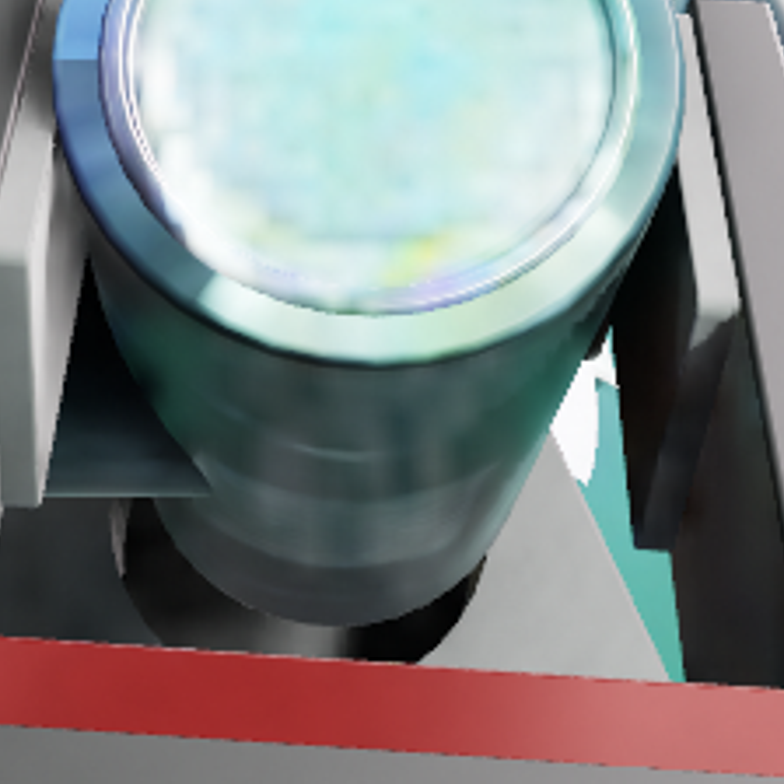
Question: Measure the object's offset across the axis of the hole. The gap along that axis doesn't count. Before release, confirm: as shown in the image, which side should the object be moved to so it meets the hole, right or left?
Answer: Left
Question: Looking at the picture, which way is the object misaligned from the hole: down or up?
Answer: Up
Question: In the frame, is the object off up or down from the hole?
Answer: up
